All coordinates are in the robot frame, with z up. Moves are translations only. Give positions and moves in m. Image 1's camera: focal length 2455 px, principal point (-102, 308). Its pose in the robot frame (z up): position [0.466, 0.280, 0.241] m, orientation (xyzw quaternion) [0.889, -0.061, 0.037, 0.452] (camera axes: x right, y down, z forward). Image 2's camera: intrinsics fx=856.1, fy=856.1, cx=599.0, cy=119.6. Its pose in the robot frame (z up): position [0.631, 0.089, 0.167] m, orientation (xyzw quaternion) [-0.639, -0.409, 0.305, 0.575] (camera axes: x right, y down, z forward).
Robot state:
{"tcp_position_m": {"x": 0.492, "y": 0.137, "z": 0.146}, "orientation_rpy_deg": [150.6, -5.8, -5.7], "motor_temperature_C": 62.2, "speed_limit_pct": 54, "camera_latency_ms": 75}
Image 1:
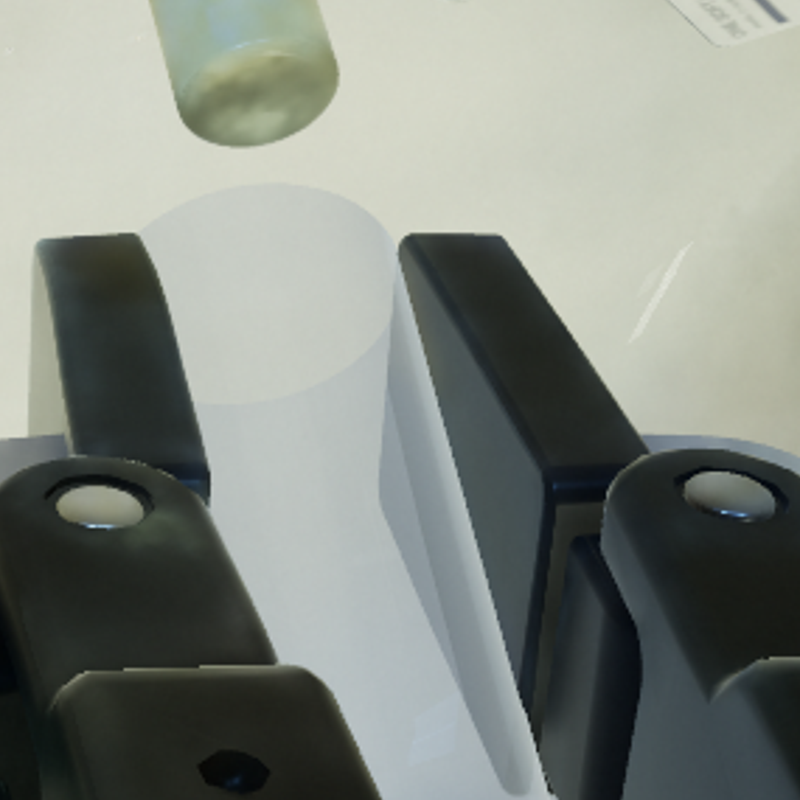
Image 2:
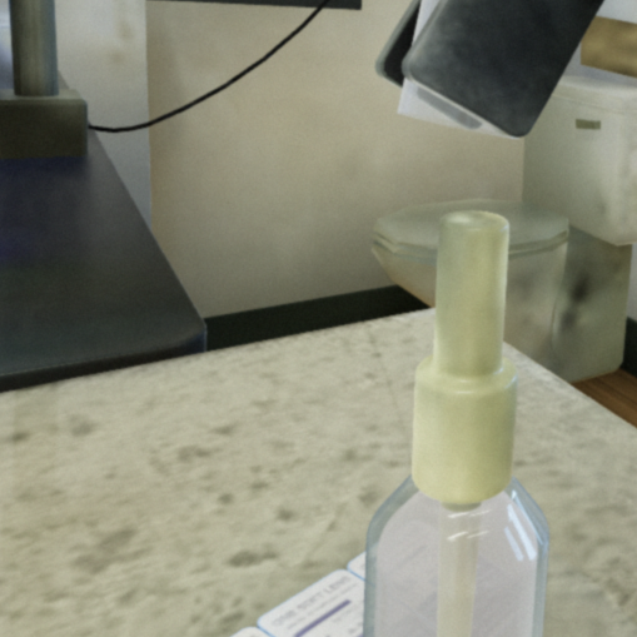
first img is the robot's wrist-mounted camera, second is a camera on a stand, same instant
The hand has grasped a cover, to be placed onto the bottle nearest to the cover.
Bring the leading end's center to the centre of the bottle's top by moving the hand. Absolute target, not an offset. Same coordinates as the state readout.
{"x": 0.496, "y": 0.139, "z": 0.130}

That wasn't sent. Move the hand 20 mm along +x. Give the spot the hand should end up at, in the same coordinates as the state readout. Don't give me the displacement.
{"x": 0.512, "y": 0.137, "z": 0.146}
